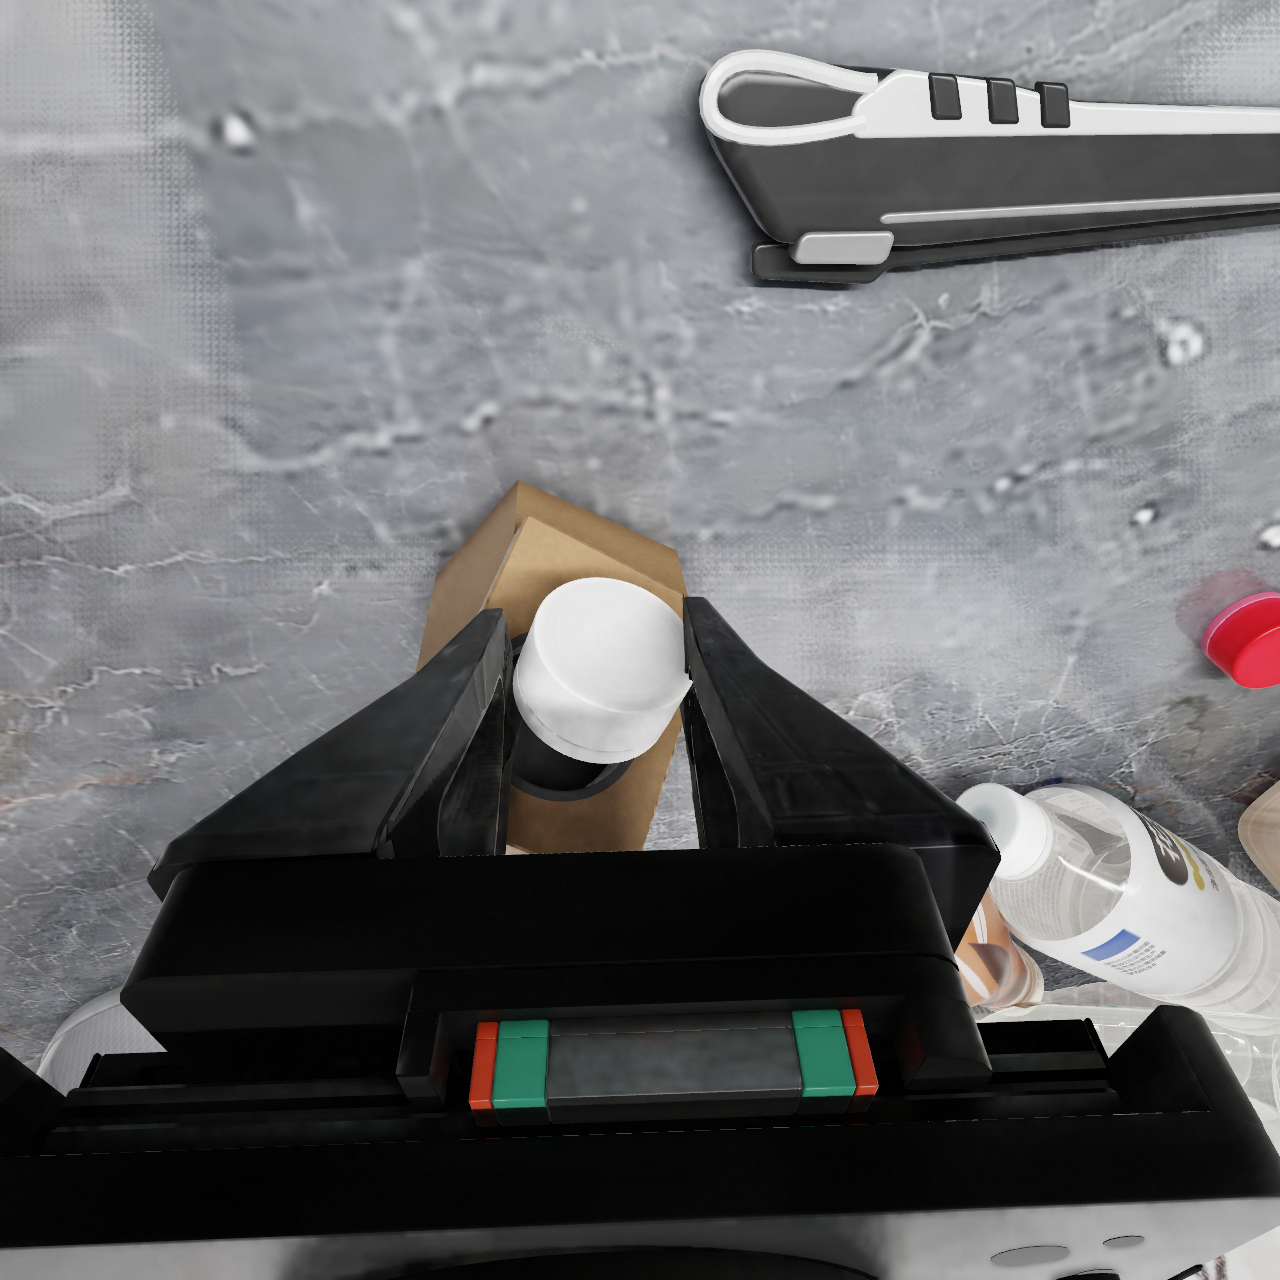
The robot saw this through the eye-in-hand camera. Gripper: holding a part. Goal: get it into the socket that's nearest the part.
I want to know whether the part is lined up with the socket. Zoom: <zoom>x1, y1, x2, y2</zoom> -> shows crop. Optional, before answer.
<zoom>410, 520, 730, 840</zoom>
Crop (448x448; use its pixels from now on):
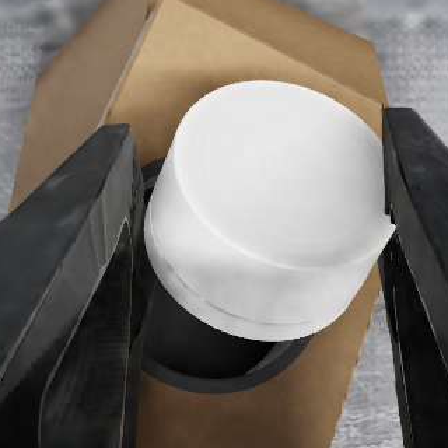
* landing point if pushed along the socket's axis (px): (213,271)
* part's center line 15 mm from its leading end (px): (287,177)
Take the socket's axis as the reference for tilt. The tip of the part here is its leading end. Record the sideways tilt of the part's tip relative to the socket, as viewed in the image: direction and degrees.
Right, 2°
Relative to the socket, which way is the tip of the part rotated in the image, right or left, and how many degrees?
Right, 2 degrees
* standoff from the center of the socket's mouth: 19 mm
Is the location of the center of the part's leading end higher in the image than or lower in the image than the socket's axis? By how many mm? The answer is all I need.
0 mm
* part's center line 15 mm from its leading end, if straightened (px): (293,215)
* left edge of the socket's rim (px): (103,259)
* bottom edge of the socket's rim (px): (209,379)
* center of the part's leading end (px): (254,242)
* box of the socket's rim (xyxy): [103, 164, 314, 379]
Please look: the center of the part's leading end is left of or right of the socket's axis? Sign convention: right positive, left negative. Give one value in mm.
0
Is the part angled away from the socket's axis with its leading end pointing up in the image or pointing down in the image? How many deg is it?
down, 20°
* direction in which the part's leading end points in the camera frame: [-0.32, 0.60, 0.73]
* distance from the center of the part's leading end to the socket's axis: 0 mm
